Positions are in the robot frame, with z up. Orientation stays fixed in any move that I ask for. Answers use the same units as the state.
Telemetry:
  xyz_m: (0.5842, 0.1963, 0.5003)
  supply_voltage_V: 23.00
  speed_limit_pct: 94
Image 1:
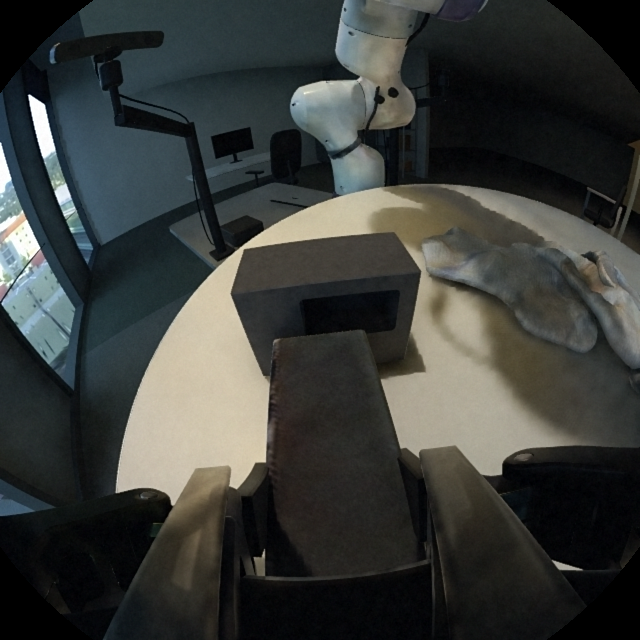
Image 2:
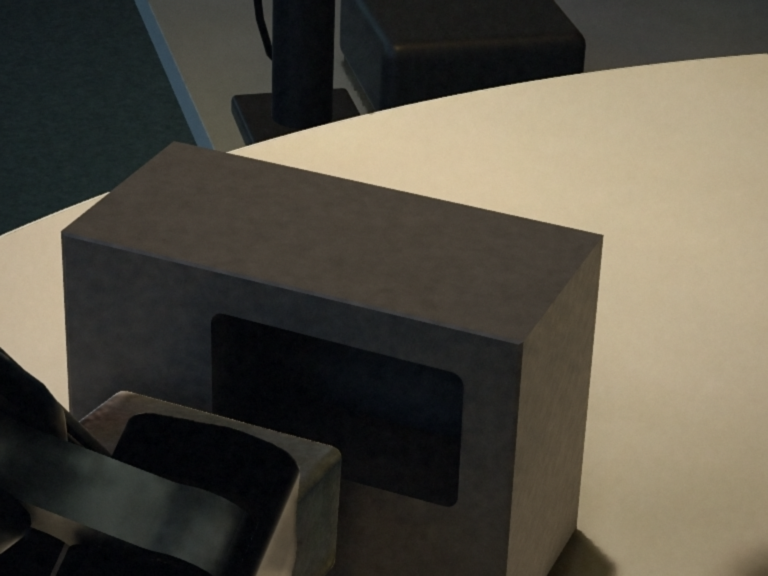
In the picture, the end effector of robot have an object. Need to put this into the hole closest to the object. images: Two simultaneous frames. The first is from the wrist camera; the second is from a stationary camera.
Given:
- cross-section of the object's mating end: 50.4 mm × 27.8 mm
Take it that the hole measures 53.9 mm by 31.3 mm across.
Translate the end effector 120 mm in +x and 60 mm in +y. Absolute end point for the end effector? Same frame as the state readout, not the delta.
(0.7042, 0.2563, 0.5003)
